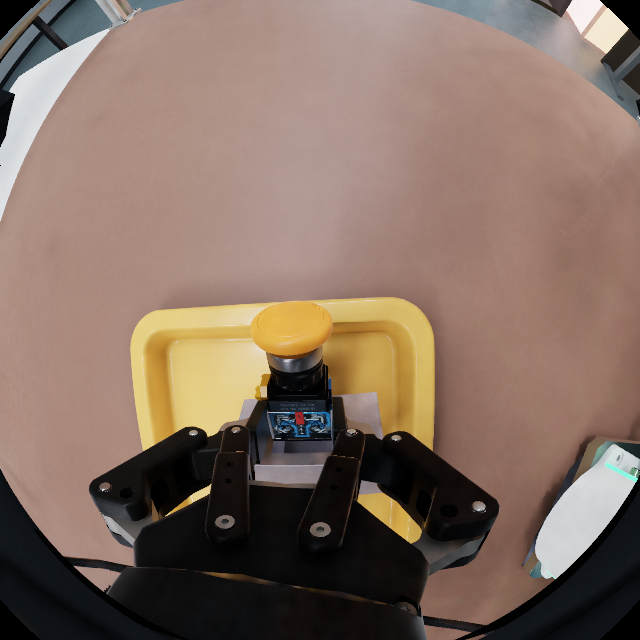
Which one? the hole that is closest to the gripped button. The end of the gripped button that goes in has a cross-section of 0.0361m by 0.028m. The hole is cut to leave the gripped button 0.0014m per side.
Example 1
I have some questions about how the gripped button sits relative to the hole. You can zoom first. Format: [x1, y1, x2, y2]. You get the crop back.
[200, 280, 410, 490]
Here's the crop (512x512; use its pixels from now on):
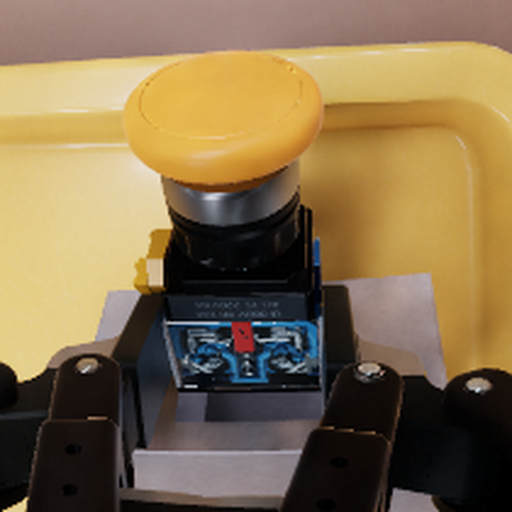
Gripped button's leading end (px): (253, 349)
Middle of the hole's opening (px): (255, 371)
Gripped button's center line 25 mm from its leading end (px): (244, 283)
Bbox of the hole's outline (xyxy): [174, 322, 332, 422]
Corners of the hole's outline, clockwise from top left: (189, 328), (330, 322), (332, 418), (174, 422)
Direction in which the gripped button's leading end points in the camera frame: [0.05, 0.85, 0.52]
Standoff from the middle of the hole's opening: 4 mm
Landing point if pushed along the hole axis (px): (255, 358)
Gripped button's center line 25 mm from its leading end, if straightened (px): (237, 285)
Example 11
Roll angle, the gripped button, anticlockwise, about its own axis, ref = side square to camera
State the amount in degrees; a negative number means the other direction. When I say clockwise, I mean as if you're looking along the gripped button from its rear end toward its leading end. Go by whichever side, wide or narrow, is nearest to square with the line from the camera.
-9
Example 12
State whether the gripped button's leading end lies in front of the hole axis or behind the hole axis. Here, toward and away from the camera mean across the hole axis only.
Behind
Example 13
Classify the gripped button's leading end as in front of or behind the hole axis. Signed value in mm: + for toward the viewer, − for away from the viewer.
-4
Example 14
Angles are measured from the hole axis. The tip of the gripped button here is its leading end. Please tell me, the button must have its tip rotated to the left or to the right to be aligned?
To the right.
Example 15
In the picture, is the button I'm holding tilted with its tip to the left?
Yes
